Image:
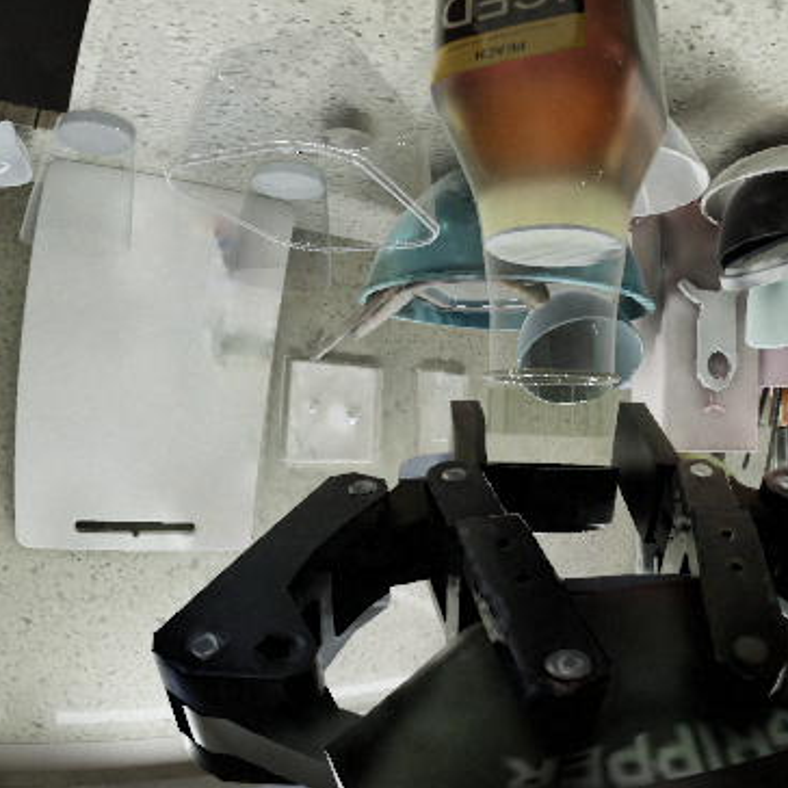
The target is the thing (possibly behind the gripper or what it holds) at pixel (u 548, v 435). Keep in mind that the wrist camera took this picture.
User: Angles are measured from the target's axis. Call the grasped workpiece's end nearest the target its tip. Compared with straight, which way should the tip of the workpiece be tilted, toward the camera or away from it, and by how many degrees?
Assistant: Toward the camera, 2°
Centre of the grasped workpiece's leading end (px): (545, 465)
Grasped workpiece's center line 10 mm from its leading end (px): (544, 502)
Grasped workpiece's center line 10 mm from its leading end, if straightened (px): (544, 502)
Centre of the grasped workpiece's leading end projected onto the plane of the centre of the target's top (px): (547, 435)
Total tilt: 2 degrees
